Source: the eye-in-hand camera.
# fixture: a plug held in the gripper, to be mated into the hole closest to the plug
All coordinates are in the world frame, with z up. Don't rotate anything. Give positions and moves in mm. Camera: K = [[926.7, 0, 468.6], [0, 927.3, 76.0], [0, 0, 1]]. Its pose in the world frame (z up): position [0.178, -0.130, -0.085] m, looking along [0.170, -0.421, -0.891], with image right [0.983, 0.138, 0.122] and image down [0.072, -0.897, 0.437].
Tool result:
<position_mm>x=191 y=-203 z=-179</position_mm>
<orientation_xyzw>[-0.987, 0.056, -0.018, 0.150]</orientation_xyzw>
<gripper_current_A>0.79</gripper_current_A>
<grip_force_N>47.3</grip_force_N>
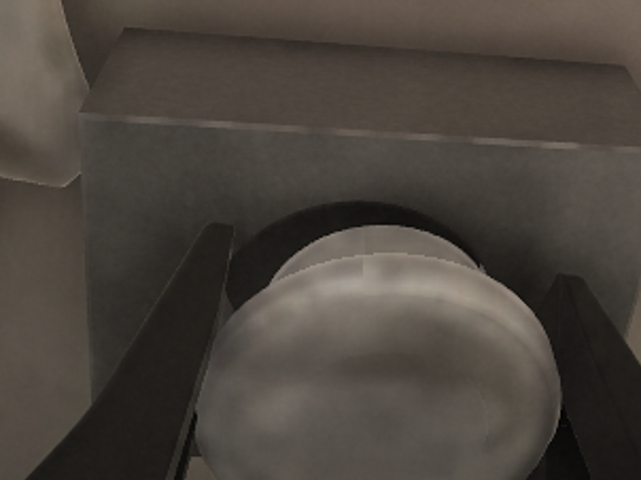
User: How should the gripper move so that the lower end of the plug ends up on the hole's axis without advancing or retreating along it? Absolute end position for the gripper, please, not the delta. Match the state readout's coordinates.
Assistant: x=188 y=-206 z=-179

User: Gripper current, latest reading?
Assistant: 0.79 A
